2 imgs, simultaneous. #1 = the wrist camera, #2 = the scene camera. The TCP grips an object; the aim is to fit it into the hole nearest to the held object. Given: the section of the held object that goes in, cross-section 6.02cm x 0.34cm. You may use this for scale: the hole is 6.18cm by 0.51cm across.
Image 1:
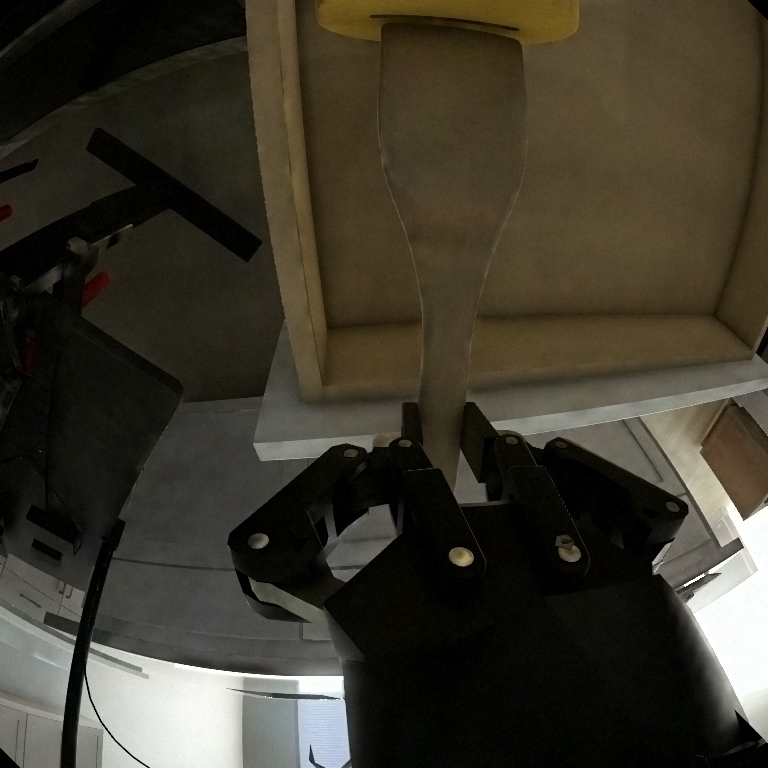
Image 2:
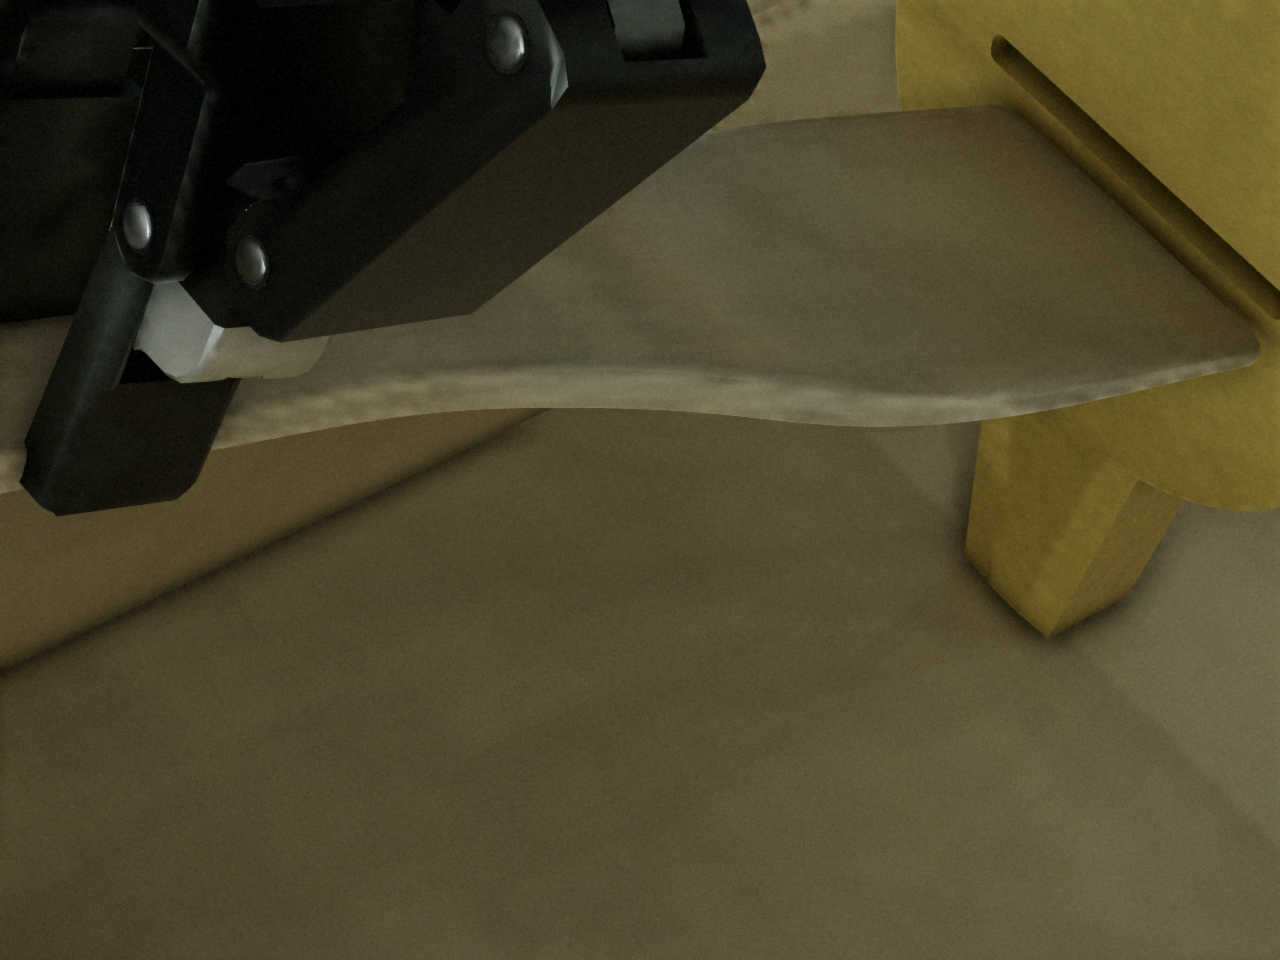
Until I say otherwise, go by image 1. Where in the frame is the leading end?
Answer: (453, 27)

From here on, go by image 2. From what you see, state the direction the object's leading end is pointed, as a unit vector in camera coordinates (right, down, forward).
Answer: [0.76, -0.14, 0.64]

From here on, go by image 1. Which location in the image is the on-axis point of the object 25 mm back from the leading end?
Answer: (454, 73)

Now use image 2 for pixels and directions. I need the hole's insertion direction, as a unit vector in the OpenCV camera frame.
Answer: [0.78, -0.38, 0.49]

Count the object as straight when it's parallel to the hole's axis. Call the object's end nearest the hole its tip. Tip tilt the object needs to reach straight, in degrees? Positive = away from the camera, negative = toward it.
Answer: -11°

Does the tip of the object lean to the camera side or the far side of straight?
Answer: It leans to the far side, by 11°.

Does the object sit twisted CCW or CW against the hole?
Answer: It sits twisted 3° CCW.

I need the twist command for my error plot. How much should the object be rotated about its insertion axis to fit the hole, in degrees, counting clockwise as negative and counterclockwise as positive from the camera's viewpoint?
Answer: -3°

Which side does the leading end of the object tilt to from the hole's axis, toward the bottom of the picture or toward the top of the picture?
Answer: down

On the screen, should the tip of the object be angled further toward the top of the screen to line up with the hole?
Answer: Yes

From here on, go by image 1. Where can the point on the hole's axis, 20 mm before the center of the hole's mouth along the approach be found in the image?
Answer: (448, 61)

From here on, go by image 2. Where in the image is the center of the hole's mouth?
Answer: (1134, 174)

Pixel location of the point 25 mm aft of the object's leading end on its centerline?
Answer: (1010, 248)

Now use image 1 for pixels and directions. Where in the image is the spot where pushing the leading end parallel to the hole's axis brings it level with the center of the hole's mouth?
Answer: (453, 24)

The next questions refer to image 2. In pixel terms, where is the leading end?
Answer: (1135, 228)

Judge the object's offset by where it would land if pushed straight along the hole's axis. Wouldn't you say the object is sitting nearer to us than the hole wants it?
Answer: No

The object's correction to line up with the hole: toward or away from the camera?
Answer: Toward

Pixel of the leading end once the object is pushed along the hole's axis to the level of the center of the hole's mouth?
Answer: (1144, 224)

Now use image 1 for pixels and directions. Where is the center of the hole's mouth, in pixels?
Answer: (447, 19)

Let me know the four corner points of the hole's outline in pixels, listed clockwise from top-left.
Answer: (369, 14), (521, 29), (516, 31), (369, 18)

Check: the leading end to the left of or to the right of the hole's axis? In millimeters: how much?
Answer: 2.3 mm right
